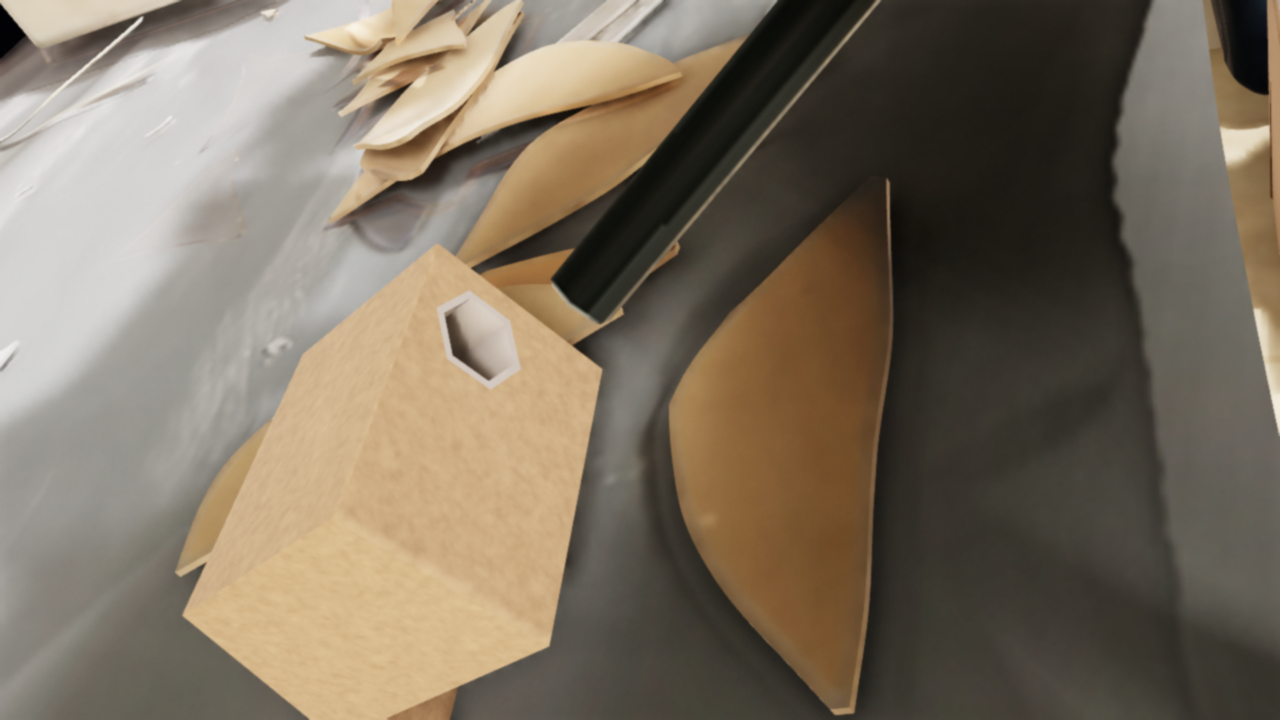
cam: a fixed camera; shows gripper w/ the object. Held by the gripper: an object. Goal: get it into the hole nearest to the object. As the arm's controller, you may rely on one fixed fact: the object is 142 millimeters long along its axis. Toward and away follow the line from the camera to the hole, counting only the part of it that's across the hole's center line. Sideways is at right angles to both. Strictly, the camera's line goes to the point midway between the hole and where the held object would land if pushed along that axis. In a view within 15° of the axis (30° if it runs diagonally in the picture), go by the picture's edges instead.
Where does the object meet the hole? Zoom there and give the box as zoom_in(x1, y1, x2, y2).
zoom_in(310, 20, 870, 580)
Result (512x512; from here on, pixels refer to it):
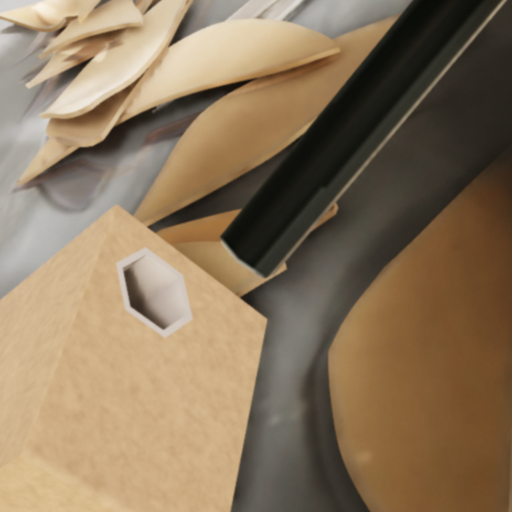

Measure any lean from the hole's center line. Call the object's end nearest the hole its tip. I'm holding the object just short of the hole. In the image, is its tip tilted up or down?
Down

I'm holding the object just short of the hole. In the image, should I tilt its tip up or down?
Up
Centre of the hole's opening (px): (155, 291)
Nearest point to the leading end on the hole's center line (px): (254, 220)
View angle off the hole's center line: 50°

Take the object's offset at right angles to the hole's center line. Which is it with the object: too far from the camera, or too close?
Too close to the camera, 7.0 mm.

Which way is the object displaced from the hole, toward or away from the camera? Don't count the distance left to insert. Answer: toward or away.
toward

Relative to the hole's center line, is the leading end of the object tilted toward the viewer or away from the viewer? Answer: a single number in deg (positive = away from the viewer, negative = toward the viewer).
-20

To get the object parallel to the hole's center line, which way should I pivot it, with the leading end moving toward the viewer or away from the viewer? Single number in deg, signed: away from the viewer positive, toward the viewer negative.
20
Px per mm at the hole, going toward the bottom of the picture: 6.9
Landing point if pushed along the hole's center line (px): (142, 330)
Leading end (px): (244, 259)
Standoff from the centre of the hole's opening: 21.3 mm
